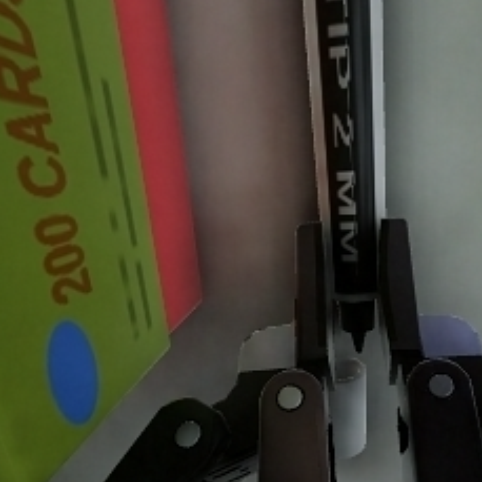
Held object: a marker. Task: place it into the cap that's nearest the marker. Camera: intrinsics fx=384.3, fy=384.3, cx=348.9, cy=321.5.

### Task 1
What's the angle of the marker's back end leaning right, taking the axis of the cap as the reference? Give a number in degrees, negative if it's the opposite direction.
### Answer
-0.8
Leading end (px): [359, 351]
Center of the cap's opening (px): [338, 368]
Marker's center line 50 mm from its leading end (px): [350, 171]
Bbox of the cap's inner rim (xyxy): [318, 359, 358, 378]
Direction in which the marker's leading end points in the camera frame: [0.05, 0.93, 0.37]
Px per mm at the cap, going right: 3.4
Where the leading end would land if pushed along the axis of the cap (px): [359, 364]
